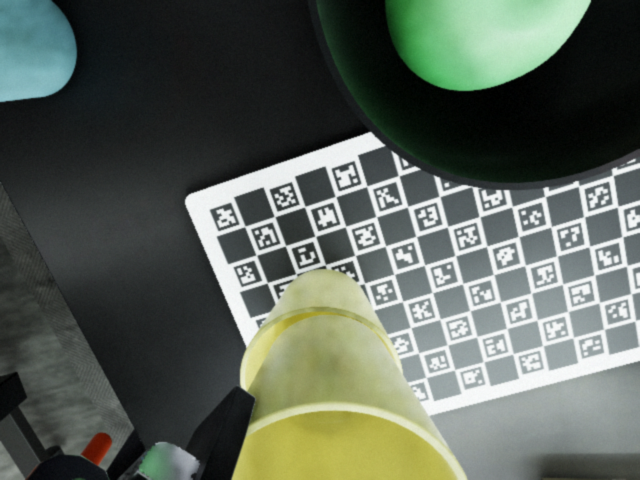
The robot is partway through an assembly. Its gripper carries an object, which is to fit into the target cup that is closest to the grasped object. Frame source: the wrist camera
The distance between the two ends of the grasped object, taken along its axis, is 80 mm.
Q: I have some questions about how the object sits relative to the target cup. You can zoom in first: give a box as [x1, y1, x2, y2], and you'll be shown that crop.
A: [180, 100, 560, 480]
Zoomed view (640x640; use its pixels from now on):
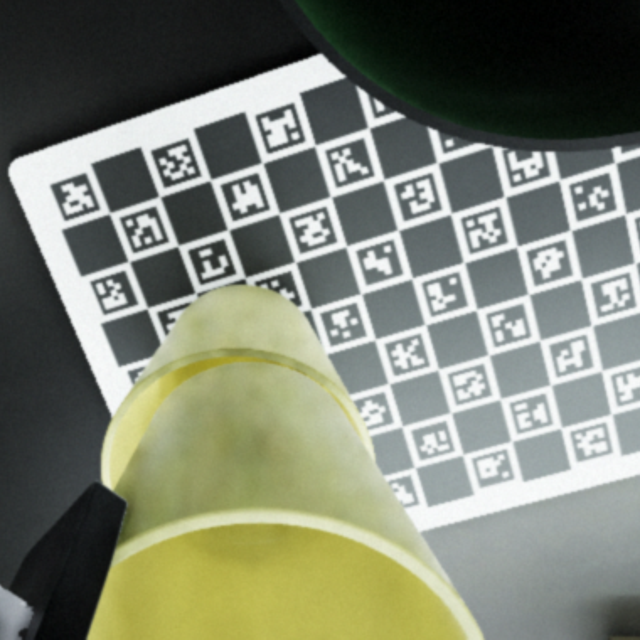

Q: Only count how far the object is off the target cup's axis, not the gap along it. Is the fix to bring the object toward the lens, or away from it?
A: Away from the lens, 8.7 mm.

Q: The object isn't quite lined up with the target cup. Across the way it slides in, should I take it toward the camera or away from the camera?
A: away

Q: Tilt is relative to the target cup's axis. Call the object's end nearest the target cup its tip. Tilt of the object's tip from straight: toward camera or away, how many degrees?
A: Away, 3°

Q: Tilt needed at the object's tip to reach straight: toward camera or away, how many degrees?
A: Toward, 3°

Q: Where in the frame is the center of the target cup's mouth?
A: (237, 474)

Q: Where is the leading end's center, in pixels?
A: (249, 457)

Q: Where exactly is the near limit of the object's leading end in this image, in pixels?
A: (252, 359)

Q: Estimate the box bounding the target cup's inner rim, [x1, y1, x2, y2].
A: [109, 357, 365, 580]

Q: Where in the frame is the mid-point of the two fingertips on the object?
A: (258, 615)

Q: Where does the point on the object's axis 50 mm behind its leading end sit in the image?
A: (253, 588)

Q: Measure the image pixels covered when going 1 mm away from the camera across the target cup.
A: 3.1

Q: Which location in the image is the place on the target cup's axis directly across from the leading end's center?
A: (237, 485)

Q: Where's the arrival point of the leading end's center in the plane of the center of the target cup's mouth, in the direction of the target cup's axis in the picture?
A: (249, 447)

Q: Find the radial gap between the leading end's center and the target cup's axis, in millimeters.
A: 9.3 mm
